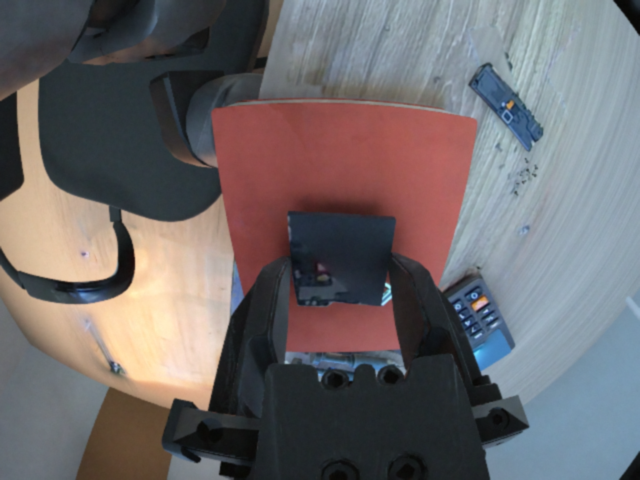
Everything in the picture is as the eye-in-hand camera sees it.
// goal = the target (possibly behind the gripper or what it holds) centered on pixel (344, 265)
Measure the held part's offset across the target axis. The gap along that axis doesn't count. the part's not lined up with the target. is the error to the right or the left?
to the left
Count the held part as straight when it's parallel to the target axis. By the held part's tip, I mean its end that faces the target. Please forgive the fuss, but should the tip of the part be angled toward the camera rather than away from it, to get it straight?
No
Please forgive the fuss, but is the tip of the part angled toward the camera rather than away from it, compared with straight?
Yes
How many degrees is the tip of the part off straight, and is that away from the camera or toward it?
7°, toward the camera
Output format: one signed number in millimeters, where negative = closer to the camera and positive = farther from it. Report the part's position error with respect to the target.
-12
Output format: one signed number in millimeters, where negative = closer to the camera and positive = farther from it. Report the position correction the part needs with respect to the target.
12
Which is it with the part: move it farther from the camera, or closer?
Move it farther from the camera, 12 mm.
